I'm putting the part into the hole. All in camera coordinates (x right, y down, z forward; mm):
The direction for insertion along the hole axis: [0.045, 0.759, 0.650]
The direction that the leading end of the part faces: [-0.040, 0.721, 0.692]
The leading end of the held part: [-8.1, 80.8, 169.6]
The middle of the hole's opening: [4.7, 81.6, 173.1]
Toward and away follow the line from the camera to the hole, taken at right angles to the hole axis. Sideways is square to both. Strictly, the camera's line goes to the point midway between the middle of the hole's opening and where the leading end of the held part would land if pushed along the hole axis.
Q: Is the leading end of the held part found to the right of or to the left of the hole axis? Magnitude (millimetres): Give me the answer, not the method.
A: Left, 12.8 mm
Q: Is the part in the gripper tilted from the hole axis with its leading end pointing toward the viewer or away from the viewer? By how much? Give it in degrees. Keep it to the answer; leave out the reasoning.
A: Away, 4°
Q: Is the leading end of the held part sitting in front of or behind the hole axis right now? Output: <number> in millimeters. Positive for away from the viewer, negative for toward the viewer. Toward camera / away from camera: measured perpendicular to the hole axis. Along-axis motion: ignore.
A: -0.6
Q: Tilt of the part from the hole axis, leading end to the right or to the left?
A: Left
